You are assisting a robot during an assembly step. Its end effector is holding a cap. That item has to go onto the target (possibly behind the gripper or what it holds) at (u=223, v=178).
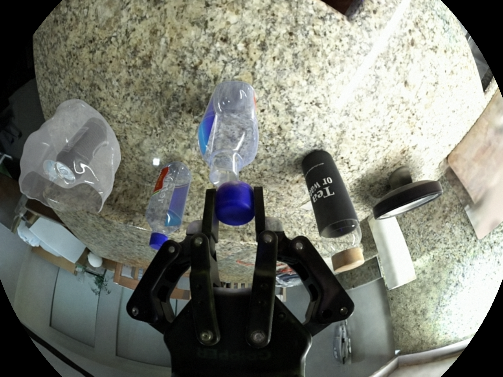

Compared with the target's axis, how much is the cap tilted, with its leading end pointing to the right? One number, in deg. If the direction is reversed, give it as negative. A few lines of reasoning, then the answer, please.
Leading end at [235, 194]
20 mm back along its center line: [234, 214]
If it were straight, that would be at [234, 216]
The difference has a component of 0.4 px to the left
At about 1.36 px/mm, that's 0.4 / 1.36 = 0.3 mm
Its back end leans asin(0.3 / 20) = 1° that way, so its leading end points to the right
Answer: 1

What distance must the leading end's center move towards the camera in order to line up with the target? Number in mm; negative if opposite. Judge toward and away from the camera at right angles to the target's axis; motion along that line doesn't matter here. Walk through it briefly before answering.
Leading end at [235, 194], target at [223, 178]
Gap along the axis ≈ 14.6 mm
Pushed straight on, it lands at [235, 181]
Its miss has a component of 1.4 px further from the camera
Scale that way ≈ 0.79 px/mm
Offset = 1.4 / 0.79 = 1.8 mm
Answer: 1.8

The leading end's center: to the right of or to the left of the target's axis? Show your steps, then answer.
Leading end at [235, 194], target at [223, 178]
Gap along the axis ≈ 14.6 mm
Pushed straight on, it lands at [235, 181]
Its miss has a component of 12.2 px to the right
Scale that way ≈ 1.18 px/mm
Offset = 12.2 / 1.18 = 10.3 mm
Answer: right
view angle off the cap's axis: 47 degrees
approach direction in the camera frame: [-0.03, -0.77, 0.64]
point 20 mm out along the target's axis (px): [222, 197]
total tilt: 6 degrees
